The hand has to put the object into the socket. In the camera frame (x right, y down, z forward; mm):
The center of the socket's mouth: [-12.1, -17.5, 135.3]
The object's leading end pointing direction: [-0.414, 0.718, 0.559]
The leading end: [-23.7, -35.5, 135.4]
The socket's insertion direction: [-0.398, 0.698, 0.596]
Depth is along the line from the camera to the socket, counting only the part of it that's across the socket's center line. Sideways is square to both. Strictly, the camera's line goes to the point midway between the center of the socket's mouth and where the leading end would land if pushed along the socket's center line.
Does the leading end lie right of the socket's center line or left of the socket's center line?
Left

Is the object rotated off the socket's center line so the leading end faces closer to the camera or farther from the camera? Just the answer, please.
Closer

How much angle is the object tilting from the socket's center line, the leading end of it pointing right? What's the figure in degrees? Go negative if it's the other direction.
-1

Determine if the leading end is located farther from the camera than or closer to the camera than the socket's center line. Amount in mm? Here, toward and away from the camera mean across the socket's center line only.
Farther, 10.4 mm
